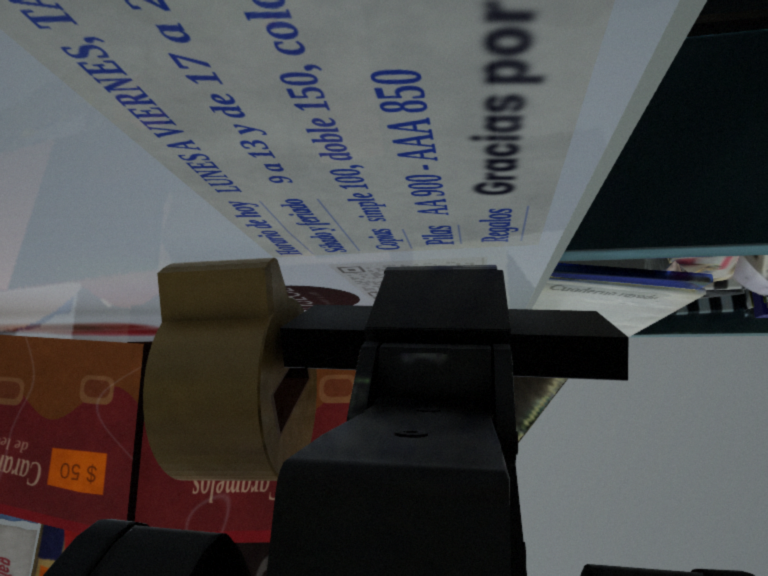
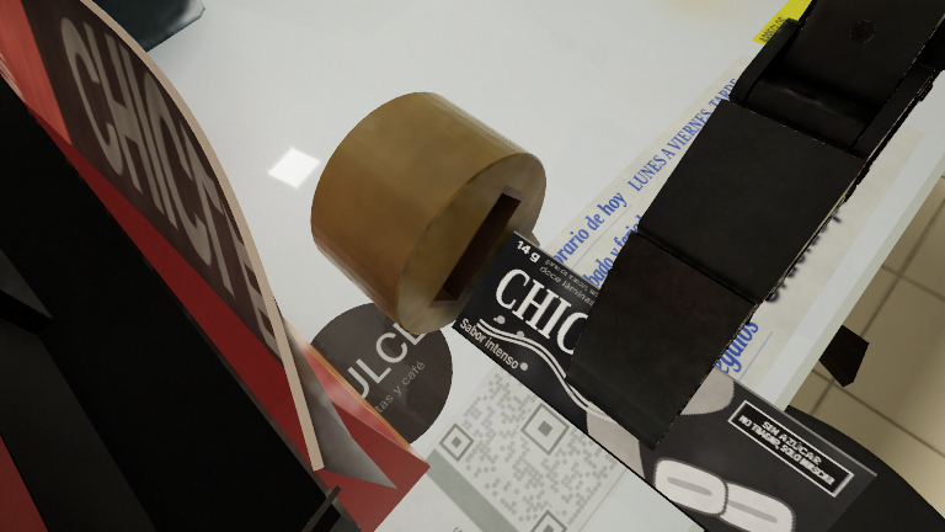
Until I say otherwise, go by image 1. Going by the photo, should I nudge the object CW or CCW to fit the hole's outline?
Nudge it 8.8° CCW.
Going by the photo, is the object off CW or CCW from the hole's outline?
It's off 8.8° CW.
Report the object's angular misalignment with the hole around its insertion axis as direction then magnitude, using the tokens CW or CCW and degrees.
CW 8.8
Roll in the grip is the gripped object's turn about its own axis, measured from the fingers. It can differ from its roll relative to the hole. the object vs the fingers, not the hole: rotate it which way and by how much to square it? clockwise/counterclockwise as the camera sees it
counterclockwise, 10.6°
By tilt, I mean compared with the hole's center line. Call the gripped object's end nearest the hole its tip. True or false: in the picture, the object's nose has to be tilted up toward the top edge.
False
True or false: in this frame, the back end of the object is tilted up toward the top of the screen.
False
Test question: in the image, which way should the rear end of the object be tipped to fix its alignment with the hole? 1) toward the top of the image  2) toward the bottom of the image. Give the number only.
1
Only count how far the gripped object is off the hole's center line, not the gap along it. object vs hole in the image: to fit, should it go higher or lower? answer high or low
low
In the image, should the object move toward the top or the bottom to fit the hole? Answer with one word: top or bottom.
bottom
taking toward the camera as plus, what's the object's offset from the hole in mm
-1.2 mm
